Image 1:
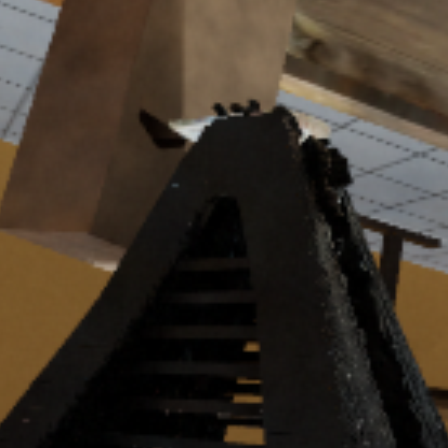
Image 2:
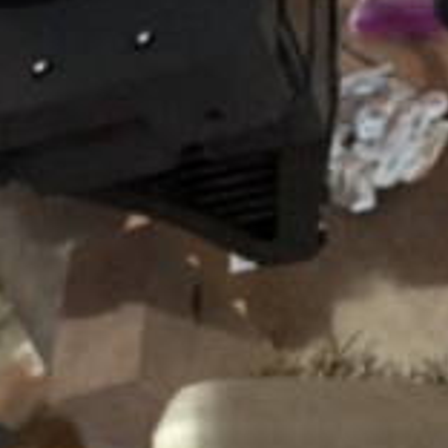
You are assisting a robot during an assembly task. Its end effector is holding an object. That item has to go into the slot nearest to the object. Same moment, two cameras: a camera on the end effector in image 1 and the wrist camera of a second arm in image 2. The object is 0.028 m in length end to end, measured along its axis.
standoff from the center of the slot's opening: 12 mm
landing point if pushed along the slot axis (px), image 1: (130, 135)
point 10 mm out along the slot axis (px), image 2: (228, 292)
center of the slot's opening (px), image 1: (161, 135)
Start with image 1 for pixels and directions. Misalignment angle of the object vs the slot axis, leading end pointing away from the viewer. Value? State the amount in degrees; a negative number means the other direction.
-0.4
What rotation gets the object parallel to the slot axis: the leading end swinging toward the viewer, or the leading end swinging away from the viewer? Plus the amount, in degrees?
away, 0.4°
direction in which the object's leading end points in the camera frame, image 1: [-0.83, 0.02, 0.56]
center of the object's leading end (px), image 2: (230, 260)
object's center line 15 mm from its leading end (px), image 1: (254, 130)
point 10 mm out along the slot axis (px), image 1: (202, 133)
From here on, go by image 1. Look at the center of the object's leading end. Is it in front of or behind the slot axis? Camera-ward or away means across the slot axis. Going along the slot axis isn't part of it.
in front
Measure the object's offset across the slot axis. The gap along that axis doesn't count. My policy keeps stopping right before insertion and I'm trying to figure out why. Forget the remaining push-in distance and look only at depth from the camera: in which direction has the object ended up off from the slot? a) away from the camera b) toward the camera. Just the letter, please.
b
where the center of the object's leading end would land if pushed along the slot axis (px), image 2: (191, 272)
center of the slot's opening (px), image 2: (196, 302)
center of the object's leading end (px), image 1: (183, 133)
